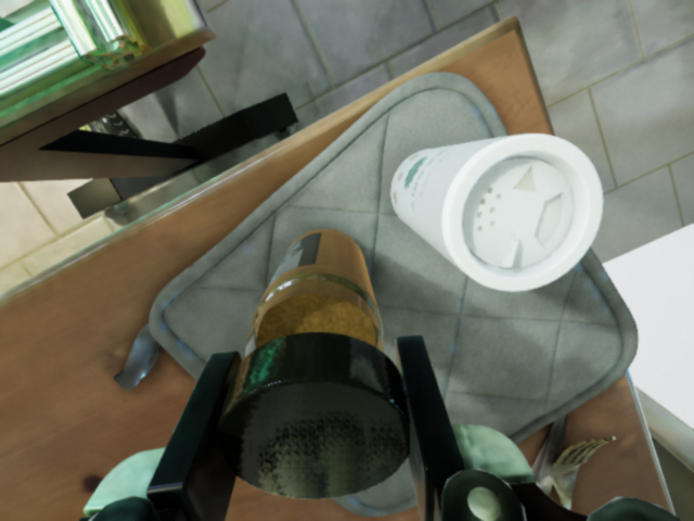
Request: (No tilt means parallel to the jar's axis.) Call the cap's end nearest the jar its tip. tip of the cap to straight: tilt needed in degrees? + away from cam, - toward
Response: +14°
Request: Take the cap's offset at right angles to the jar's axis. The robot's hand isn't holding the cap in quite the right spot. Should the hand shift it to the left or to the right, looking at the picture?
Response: It should shift it to the left.
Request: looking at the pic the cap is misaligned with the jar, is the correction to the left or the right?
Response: to the left
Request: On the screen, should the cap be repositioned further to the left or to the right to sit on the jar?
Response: It should be repositioned further to the left.
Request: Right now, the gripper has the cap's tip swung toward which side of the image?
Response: Left
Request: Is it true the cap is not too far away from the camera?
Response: No
